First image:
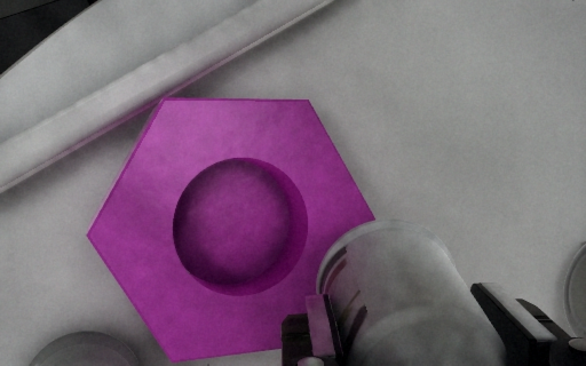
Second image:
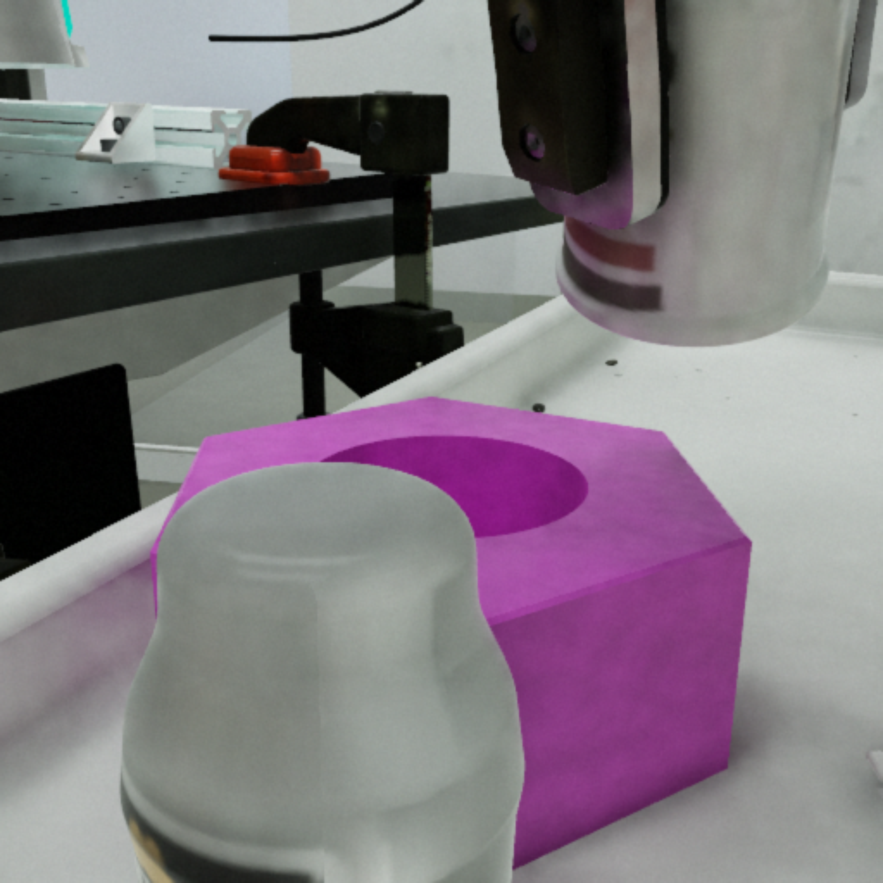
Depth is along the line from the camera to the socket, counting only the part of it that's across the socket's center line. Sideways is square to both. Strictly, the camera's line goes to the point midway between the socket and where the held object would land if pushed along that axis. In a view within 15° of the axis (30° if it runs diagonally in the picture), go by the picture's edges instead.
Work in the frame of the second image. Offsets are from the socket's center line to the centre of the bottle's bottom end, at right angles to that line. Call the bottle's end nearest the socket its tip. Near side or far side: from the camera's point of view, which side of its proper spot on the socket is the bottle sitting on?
Far side
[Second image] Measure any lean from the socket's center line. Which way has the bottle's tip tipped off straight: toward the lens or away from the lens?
Away from the lens, by 22°.
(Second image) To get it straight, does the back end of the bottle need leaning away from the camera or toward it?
Away from the camera
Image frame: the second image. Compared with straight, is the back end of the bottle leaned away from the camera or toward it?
Toward the camera
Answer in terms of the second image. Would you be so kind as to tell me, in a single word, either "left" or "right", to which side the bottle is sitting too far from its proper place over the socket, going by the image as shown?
right
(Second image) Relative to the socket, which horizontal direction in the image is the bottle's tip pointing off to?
Right
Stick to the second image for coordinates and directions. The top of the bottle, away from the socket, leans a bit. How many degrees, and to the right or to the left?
3° to the left
